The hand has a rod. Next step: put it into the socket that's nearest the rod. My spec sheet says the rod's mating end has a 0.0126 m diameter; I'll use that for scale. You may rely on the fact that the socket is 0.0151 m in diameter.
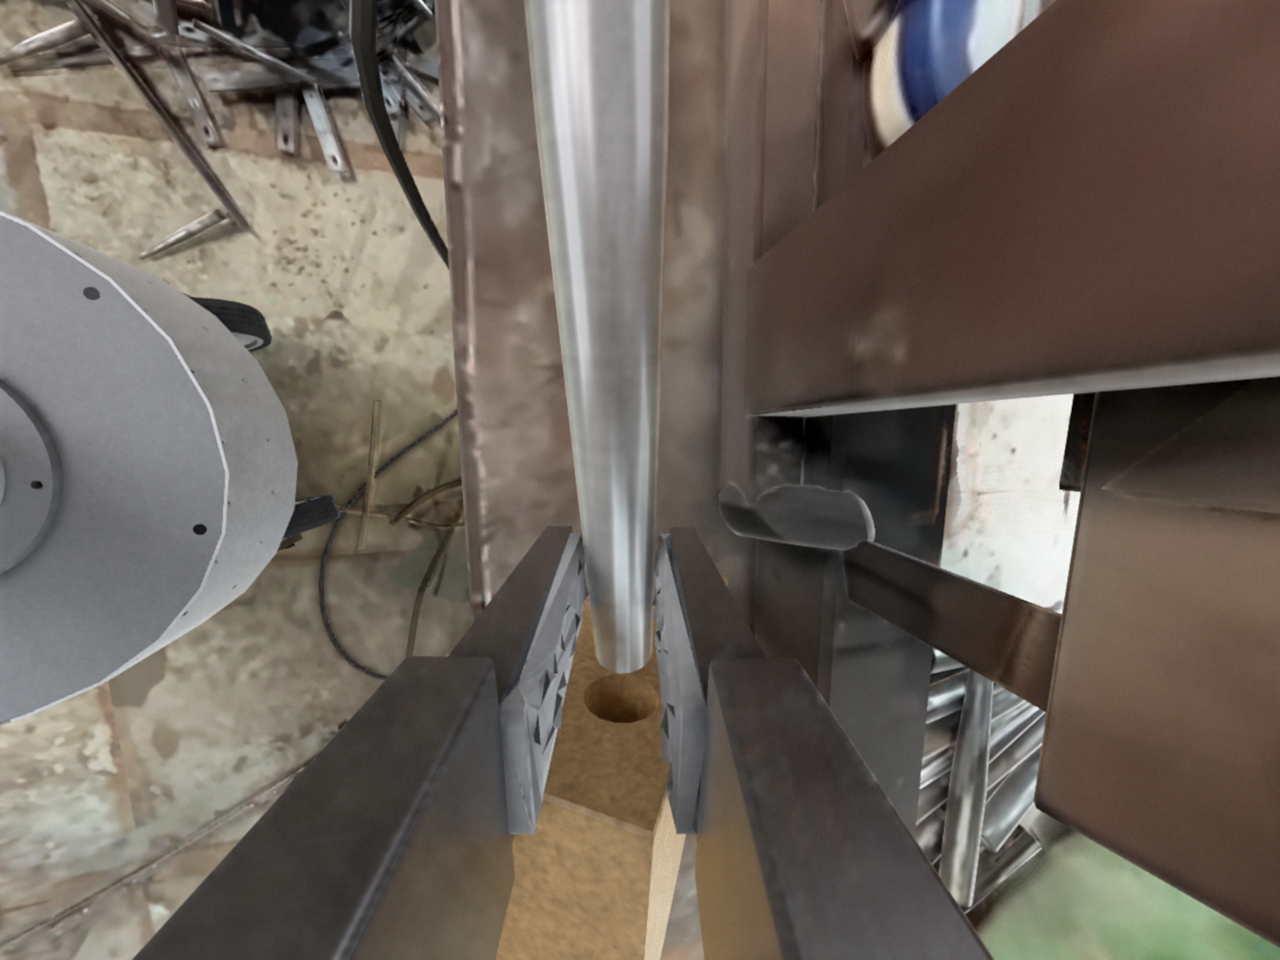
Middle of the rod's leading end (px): (624, 655)
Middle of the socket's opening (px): (621, 696)
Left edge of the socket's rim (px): (583, 694)
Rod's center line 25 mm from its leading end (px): (619, 548)
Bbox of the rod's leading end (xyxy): [596, 634, 651, 679]
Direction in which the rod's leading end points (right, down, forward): [0.02, 0.92, 0.40]
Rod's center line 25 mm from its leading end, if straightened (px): (632, 532)
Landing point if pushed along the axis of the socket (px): (621, 698)
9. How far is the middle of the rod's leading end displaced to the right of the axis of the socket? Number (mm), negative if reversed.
0
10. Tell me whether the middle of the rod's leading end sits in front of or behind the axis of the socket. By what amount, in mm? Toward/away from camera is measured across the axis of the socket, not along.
0 mm
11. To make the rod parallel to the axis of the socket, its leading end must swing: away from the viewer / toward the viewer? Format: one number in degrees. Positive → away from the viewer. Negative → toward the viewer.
-17
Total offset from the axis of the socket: 0 mm
